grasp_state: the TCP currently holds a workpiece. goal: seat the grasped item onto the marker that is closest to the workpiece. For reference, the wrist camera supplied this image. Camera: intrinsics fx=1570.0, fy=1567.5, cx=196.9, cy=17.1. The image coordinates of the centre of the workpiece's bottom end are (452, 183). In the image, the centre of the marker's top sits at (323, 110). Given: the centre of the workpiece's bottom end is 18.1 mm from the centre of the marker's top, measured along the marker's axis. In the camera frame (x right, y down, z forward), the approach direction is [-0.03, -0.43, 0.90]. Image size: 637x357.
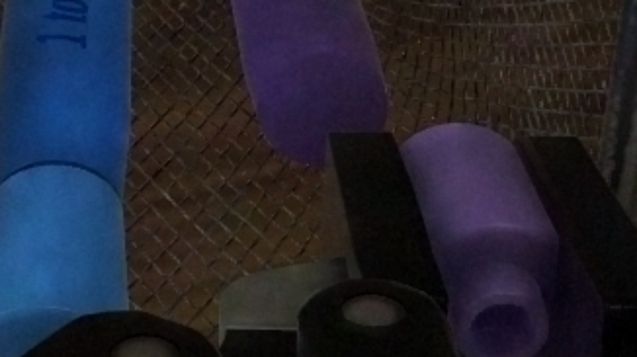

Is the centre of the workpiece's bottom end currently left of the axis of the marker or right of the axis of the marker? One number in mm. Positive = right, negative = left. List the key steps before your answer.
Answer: Leading end at (452, 183), marker at (323, 110)
Gap along the axis ≈ 18.1 mm
Pushed straight on, it lands at (425, 103)
Its miss has a component of 100.3 px right
Scale that way ≈ 8.51 px/mm
Offset = 100.3 / 8.51 = 11.8 mm
Final answer: 11.8

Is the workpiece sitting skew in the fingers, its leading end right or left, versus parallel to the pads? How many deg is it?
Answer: Left, 1°
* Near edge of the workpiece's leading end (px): (436, 121)
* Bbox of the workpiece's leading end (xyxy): [378, 119, 525, 244]
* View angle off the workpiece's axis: 34°
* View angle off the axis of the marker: 29°
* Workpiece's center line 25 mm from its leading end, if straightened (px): (499, 323)
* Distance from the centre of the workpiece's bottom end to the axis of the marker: 12.1 mm
